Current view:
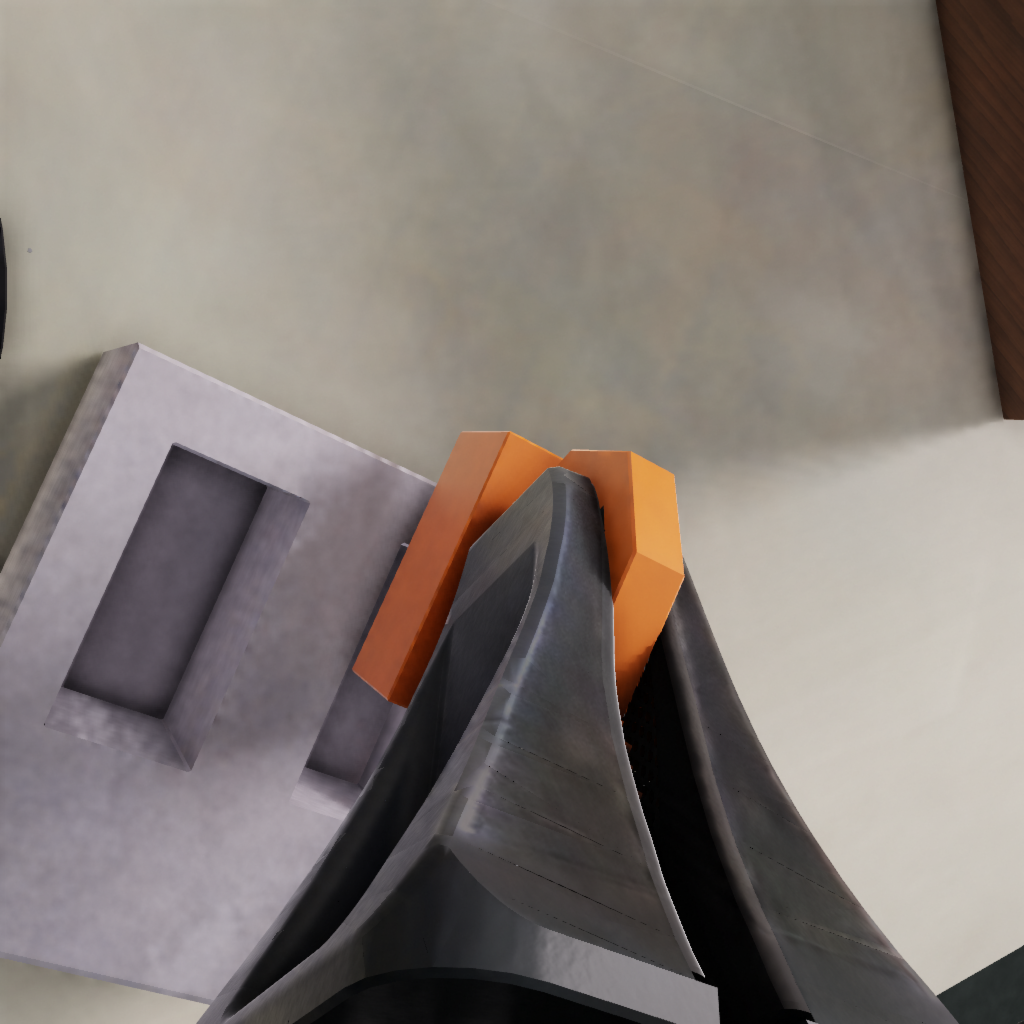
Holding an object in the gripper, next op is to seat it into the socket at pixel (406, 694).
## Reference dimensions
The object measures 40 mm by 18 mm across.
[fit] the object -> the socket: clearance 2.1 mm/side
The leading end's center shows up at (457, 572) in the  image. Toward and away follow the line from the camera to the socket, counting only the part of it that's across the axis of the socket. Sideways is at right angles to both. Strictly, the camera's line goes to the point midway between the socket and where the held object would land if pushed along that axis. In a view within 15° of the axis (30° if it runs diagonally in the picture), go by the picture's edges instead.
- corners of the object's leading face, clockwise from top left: (460, 430), (557, 480), (453, 712), (350, 670)
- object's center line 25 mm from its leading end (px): (515, 593)
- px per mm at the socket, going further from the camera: 5.7
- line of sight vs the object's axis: 19°
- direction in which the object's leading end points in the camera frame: [-0.36, -0.06, 0.93]
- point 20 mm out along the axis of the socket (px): (452, 727)
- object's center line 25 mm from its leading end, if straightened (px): (525, 600)
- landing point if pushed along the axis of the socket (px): (439, 565)

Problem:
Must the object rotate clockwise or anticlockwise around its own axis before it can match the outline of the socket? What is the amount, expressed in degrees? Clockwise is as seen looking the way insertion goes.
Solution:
anticlockwise, 1°

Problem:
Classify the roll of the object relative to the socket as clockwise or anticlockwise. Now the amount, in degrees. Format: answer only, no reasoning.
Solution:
clockwise, 1°

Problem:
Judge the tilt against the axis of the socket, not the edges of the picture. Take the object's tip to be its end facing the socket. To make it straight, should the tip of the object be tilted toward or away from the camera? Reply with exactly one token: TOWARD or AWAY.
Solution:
TOWARD

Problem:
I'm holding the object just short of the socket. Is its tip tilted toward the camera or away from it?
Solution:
Away from the camera.
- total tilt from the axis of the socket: 4°
